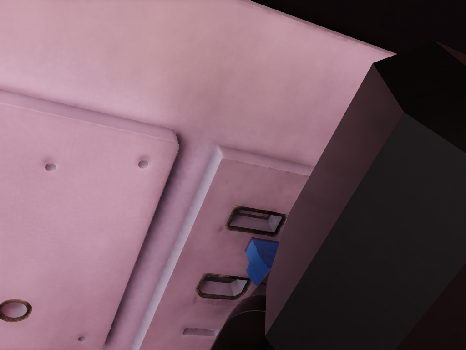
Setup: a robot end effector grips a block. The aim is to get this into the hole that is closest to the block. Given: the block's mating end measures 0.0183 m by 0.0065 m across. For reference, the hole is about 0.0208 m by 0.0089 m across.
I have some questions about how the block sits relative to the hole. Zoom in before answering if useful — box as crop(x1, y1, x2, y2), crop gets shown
crop(190, 170, 300, 280)
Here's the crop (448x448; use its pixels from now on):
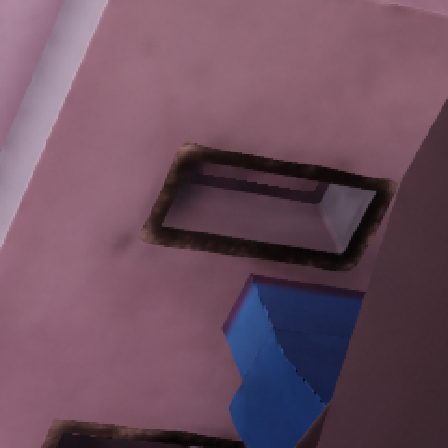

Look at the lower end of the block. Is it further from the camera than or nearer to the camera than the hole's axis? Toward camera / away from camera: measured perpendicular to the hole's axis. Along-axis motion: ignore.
nearer

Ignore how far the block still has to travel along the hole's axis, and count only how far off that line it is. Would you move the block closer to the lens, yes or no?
No

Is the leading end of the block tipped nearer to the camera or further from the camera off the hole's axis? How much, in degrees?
0 degrees
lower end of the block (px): [325, 314]
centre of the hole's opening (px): [271, 210]
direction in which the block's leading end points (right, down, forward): [-0.25, -0.56, 0.79]
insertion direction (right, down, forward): [-0.25, -0.56, 0.79]
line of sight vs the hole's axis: 43 degrees
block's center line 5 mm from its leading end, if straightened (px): [342, 352]
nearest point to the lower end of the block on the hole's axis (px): [325, 331]
